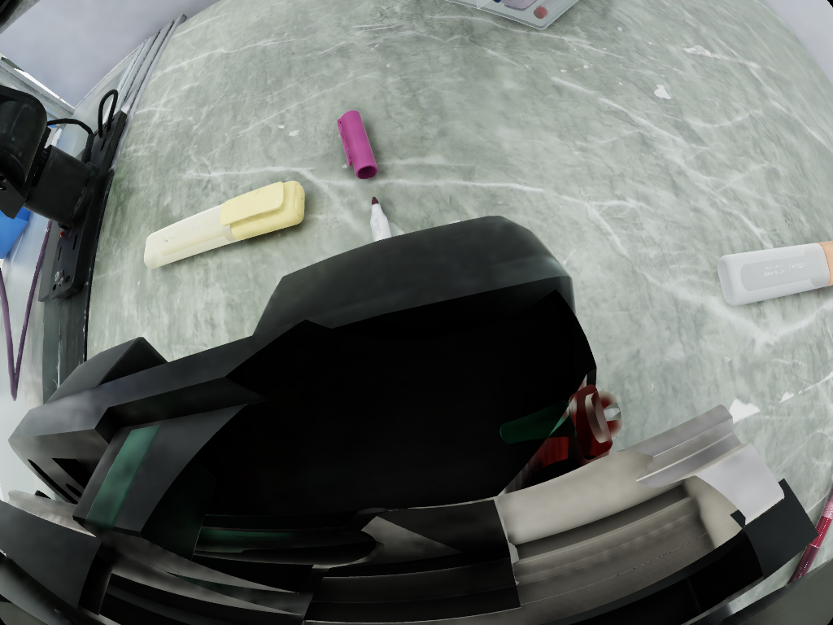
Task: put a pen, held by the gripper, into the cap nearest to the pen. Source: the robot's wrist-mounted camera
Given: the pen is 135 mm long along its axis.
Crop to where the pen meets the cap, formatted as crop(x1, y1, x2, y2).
crop(330, 160, 440, 270)
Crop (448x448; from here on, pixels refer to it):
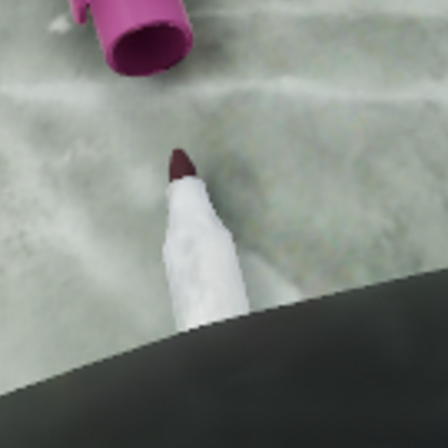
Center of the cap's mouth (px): [150, 49]
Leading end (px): [177, 149]
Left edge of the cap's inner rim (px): [112, 61]
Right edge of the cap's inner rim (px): [187, 38]
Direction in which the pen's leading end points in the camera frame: [-0.22, -0.93, 0.28]
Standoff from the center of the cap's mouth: 13.0 mm
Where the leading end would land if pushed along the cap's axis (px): [151, 65]
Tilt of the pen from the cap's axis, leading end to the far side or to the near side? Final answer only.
Far side
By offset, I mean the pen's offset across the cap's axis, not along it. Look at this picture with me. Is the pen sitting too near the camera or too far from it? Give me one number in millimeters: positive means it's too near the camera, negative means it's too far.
-3.1 mm
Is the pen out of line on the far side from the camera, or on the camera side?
On the far side from the camera, 3.1 mm.
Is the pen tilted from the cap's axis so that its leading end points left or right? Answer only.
Right
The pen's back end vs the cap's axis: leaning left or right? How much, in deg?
Left, 4°
